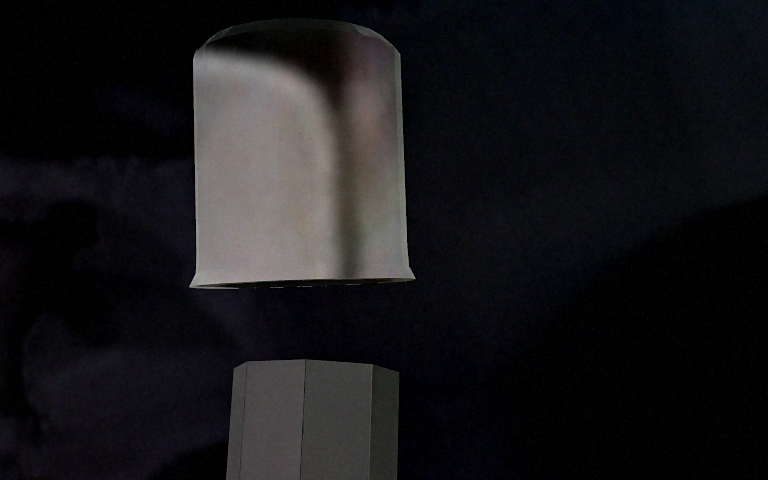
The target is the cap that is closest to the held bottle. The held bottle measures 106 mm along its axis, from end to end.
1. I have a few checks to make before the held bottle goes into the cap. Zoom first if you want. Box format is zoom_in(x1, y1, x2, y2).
zoom_in(160, 130, 510, 480)
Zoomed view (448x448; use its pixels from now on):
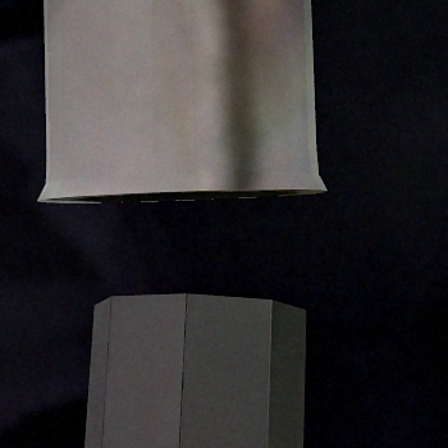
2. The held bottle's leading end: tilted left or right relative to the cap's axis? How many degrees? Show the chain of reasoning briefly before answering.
Leading end at [200, 306]
10 mm back along its center line: [195, 431]
If it were straight, that would be at [203, 430]
The difference has a component of 8.5 px left
At about 12.45 px/mm, that's 8.5 / 12.45 = 0.7 mm
Its tail end leans asin(0.7 / 10) = 4° that way, so its leading end points right
So: Right, 4°
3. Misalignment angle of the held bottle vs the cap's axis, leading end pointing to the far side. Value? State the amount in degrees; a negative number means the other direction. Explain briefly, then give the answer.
If it were straight, the held bottle would be seen about 94° from end-on
It's seen about 83° from end-on
Its tail end leans 94 - 83 = 11° to the near side, so its leading end points to the far side
So: 11
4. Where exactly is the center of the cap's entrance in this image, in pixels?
[185, 196]
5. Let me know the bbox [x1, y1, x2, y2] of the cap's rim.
[68, 190, 297, 201]
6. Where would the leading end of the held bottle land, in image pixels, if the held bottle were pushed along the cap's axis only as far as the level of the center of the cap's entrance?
[196, 196]
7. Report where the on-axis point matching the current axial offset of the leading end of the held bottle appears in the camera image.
[188, 307]
